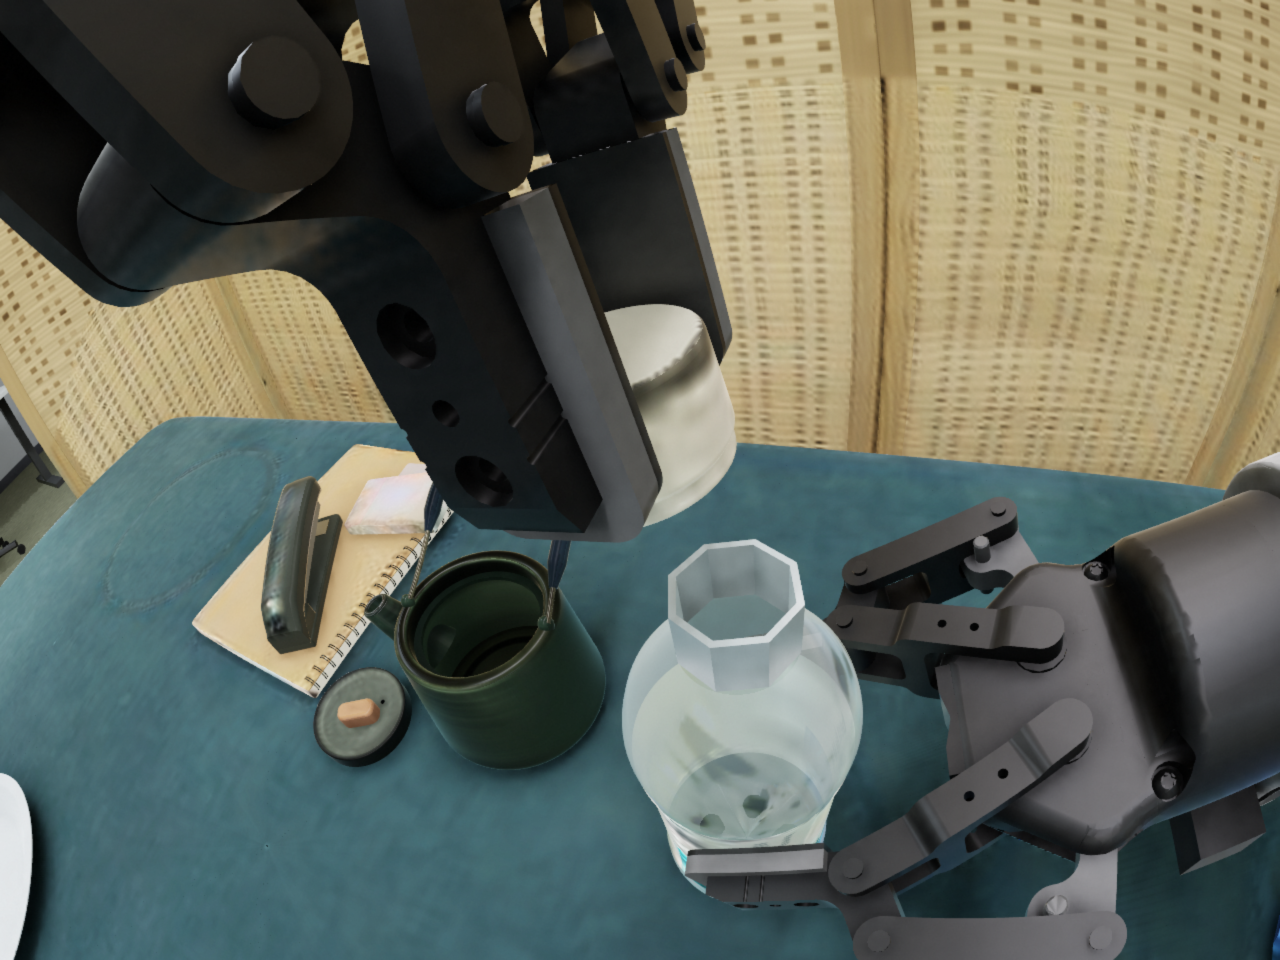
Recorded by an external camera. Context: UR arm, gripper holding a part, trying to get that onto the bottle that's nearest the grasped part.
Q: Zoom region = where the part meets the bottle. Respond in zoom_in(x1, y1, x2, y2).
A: zoom_in(410, 310, 920, 820)
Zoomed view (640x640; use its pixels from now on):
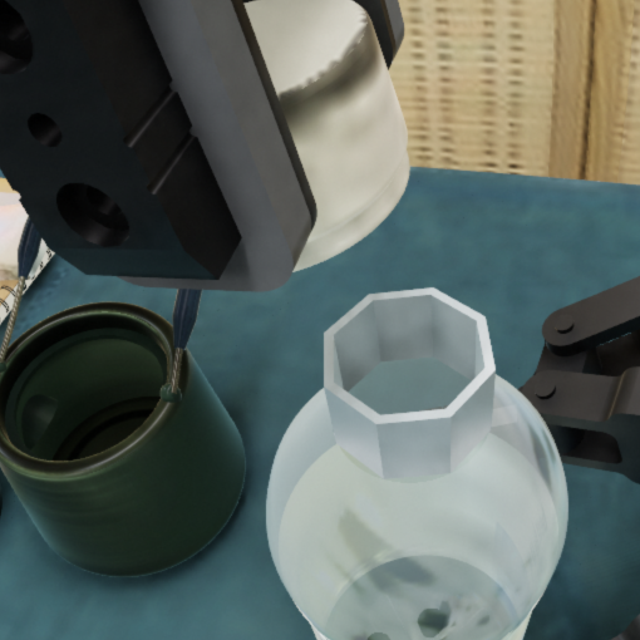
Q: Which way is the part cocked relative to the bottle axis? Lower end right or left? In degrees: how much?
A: Right, 8°
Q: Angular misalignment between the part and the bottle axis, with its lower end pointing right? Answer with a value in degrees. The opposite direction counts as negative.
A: 8
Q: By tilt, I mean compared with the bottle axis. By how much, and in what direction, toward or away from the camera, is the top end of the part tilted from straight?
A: 3° away from the camera
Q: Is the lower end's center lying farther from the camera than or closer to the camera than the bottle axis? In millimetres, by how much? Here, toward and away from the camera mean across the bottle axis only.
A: Farther, 2.1 mm
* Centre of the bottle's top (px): (407, 350)
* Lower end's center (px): (285, 192)
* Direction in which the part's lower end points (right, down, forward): [0.30, 0.77, 0.57]
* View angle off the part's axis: 57°
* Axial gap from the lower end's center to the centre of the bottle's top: 29.5 mm
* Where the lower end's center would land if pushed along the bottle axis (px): (319, 352)
